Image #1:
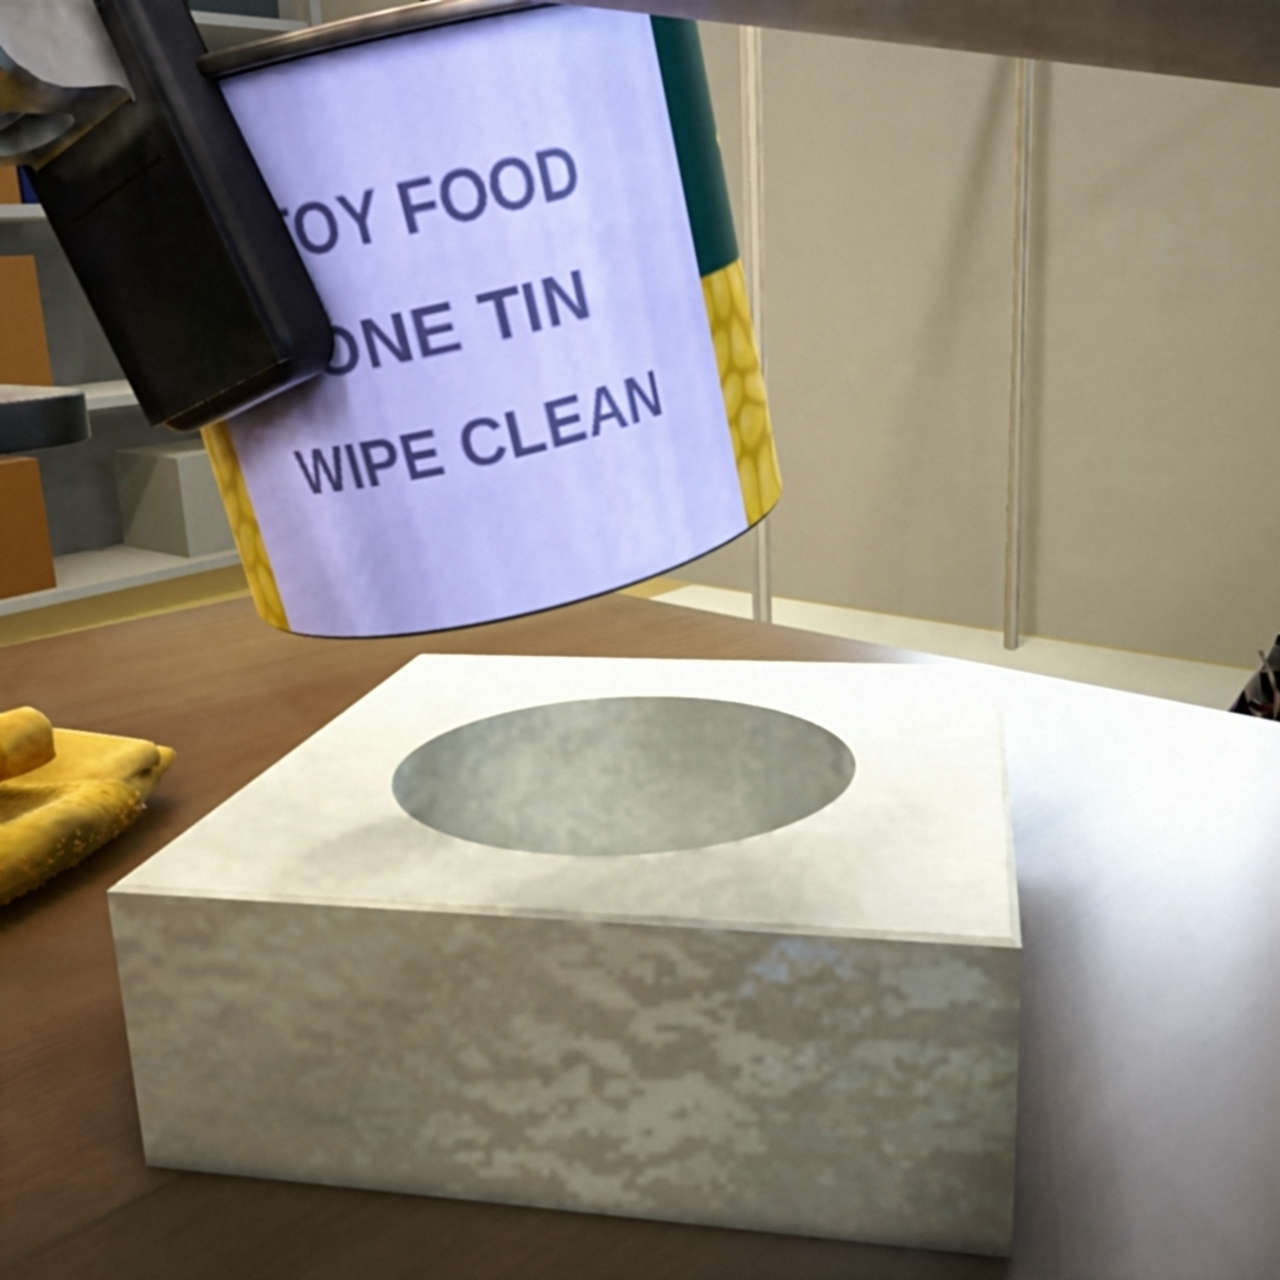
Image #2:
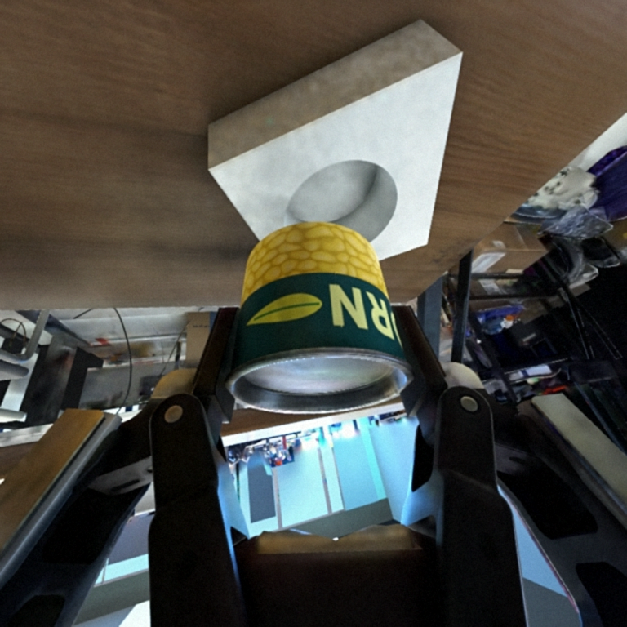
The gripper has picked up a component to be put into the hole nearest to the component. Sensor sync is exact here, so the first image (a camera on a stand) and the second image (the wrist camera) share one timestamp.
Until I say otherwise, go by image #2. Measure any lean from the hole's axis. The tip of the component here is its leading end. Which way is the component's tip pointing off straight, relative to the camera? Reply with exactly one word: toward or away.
away

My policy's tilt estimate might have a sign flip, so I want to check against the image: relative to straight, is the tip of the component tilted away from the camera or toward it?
The tip is tilted away from the camera.

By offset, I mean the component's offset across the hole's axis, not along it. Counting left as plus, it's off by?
22.6 mm

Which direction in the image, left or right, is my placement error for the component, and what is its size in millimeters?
Left, 22.6 mm

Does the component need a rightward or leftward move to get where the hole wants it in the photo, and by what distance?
Rightward, 22.6 mm

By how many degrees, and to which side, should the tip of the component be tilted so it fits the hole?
7° to the left

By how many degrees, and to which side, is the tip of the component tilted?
7° to the right
